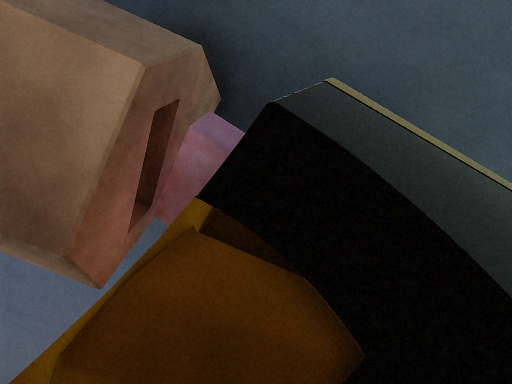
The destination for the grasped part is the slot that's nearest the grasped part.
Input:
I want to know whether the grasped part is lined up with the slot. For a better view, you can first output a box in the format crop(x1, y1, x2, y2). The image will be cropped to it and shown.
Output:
crop(0, 10, 270, 280)
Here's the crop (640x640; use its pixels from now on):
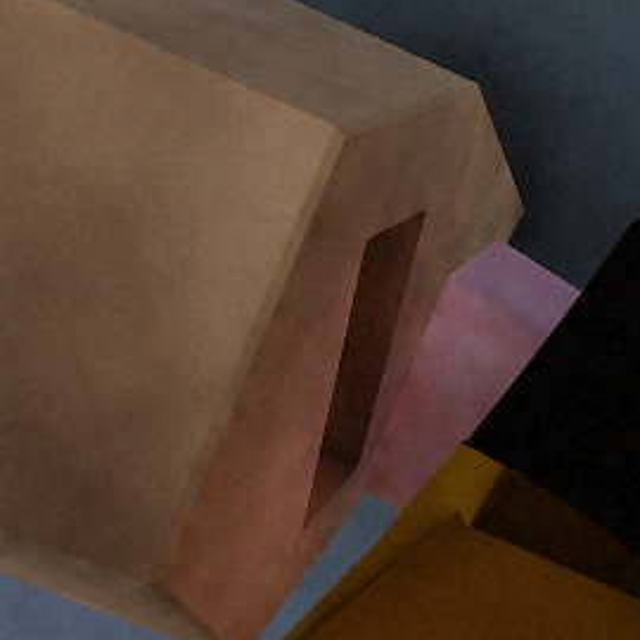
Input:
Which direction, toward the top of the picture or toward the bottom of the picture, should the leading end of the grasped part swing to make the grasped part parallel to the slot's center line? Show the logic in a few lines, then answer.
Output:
Leading end at (422,369)
10 mm back along its center line: (503,421)
If it were straight, that would be at (511,407)
The difference has a component of 16.2 px toward the bottom of the picture
At about 9.53 px/mm, that's 16.2 / 9.53 = 1.7 mm
Its rear end leans asin(1.7 / 10) = 10° that way, so its leading end points toward the top of the picture
Final answer: Down
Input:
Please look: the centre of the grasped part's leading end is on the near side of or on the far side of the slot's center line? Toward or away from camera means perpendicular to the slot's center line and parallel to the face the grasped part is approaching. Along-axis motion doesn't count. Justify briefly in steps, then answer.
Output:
Leading end at (422,369), slot at (361,376)
Gap along the axis ≈ 3.9 mm
Pushed straight in, it lands at (386,354)
Its miss has a component of 14.5 px to the far side
Scale that way ≈ 2.47 px/mm
Offset = 14.5 / 2.47 = 5.9 mm
Final answer: Far side
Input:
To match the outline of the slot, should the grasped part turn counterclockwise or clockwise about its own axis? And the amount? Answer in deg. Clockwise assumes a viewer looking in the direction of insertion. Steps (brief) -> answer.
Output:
Across its leading end, its midline runs from (382,463) to (472,249)
Matched to the slot, that would run from (373,472) to (481,243)
So it's rolled about 7° counterclockwise
Final answer: Clockwise, 7°
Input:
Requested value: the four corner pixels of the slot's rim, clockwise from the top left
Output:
(366,240), (429,199), (358,465), (297,541)
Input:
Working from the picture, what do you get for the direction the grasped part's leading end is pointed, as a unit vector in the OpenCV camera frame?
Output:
[-0.84, -0.54, -0.04]
